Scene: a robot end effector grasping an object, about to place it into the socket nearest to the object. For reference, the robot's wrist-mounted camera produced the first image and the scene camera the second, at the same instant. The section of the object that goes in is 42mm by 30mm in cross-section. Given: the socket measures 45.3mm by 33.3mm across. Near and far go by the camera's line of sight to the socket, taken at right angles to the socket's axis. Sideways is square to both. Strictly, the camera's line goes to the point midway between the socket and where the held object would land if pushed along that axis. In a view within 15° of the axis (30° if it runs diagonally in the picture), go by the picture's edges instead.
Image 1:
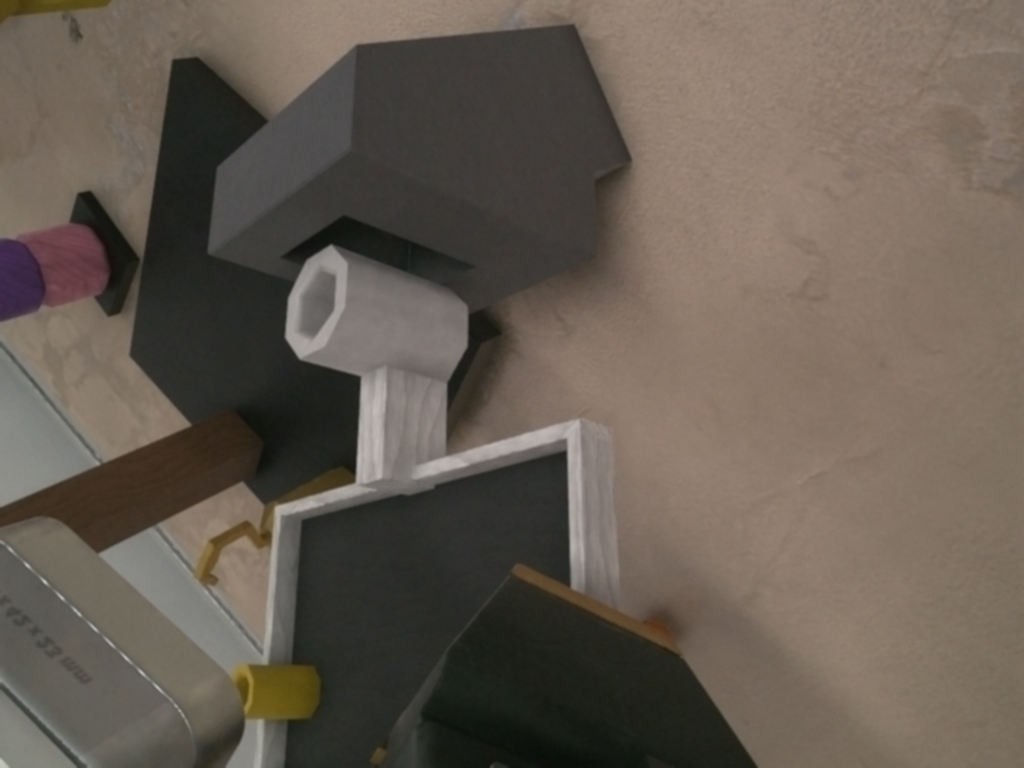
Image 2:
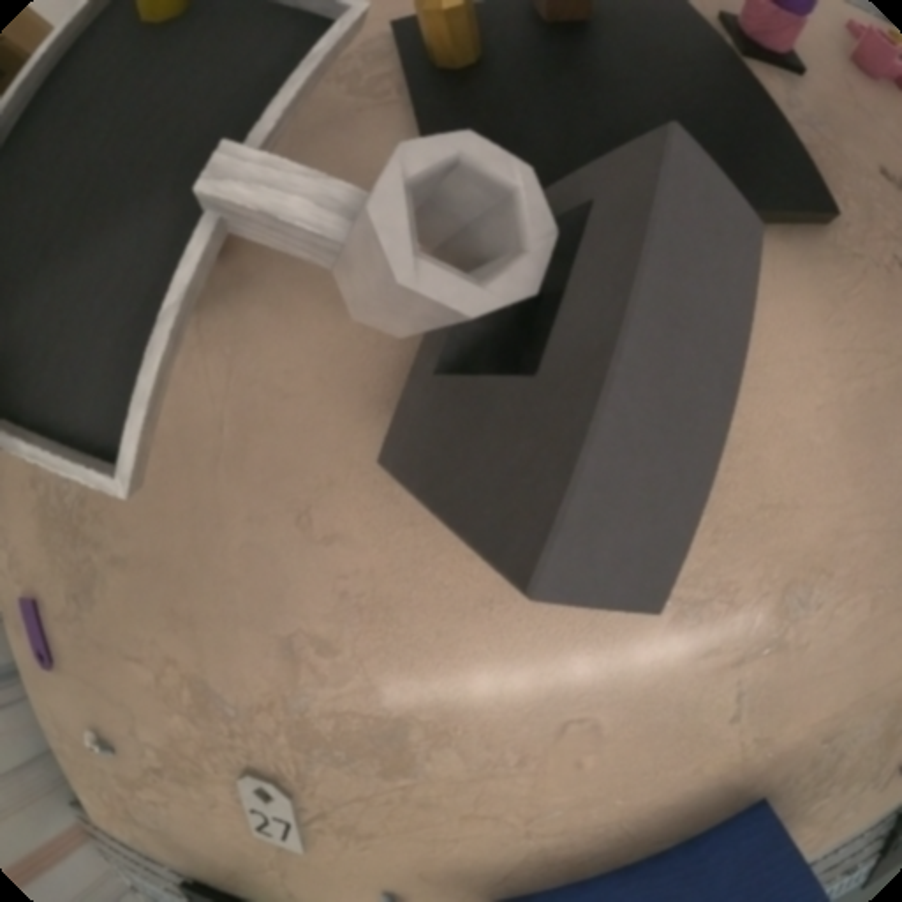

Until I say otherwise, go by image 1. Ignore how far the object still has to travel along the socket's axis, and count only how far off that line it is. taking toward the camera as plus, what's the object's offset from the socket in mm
-5 mm

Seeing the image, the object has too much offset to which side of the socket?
The right

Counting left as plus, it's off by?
-1 mm

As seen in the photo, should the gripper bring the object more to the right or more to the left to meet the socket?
It should bring it more to the left.
